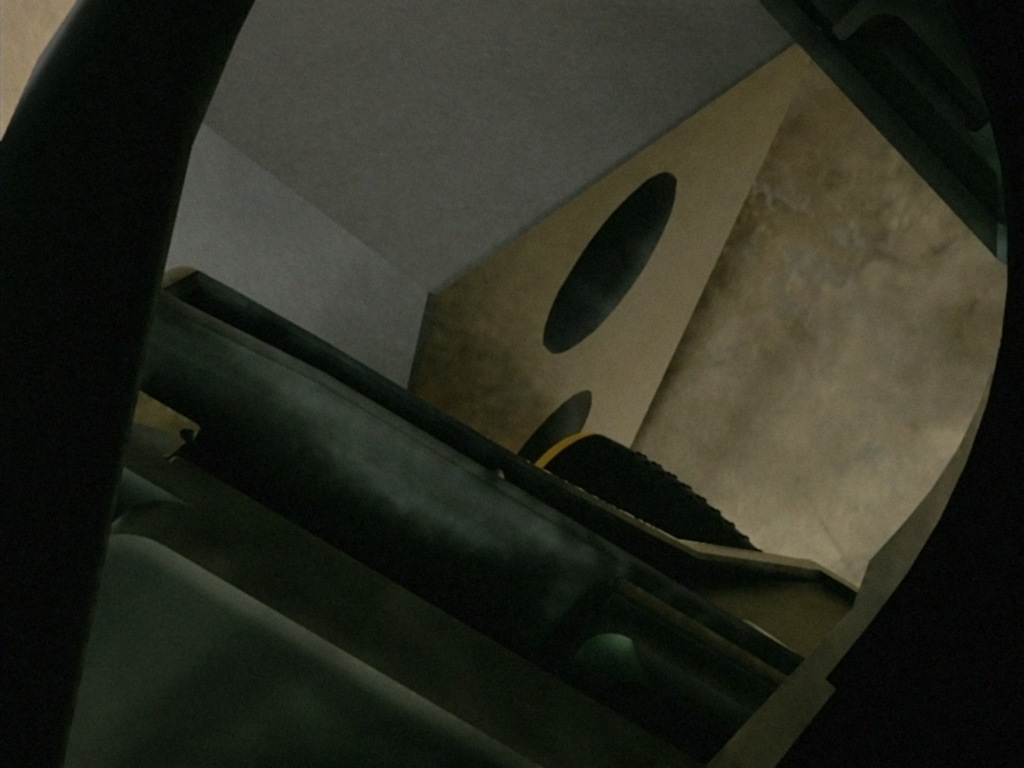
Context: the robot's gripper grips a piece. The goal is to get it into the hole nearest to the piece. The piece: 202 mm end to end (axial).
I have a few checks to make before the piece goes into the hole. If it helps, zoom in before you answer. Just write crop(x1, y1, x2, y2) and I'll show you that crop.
crop(440, 320, 670, 550)
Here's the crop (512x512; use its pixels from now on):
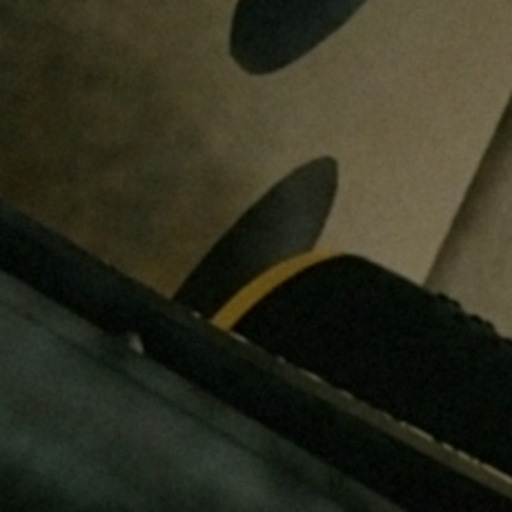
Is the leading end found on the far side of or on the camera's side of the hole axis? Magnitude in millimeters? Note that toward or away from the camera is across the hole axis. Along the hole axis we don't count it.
far side, 0.2 mm
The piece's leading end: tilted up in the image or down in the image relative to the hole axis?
up
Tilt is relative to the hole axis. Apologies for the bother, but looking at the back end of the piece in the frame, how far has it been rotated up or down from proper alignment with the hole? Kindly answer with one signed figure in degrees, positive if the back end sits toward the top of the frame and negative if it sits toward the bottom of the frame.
-6°
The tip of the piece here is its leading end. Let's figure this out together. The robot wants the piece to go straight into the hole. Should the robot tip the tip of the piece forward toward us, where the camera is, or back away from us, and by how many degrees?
Forward toward us, 12 degrees.
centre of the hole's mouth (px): [219, 316]
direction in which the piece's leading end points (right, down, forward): [-0.64, -0.60, 0.48]
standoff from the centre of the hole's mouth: 2.1 mm
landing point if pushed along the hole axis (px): [222, 314]
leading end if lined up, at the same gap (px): [240, 332]
